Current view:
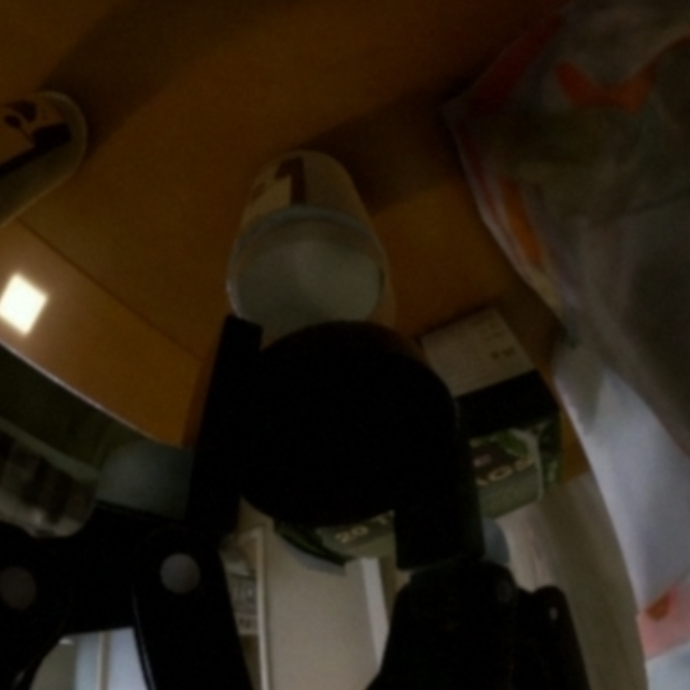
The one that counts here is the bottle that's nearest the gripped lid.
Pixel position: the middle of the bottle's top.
[308, 288]

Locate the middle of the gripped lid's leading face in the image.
[335, 417]

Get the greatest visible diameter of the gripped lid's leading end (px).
214

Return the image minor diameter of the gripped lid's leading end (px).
164

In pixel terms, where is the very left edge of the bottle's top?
[227, 298]

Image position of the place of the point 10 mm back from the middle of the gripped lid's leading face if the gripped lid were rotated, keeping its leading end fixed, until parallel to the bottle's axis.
[340, 456]

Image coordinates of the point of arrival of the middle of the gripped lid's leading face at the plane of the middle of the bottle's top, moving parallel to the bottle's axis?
[323, 319]

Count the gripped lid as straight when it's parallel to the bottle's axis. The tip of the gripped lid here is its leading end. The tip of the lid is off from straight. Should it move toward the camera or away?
toward

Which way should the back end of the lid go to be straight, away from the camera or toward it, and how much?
Away from the camera, 9 degrees.

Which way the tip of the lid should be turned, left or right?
It should be turned to the right.

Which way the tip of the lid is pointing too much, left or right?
It points too much to the left.

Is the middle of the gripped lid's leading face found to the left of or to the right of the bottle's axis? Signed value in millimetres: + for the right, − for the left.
3

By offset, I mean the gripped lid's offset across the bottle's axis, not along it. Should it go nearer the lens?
Yes
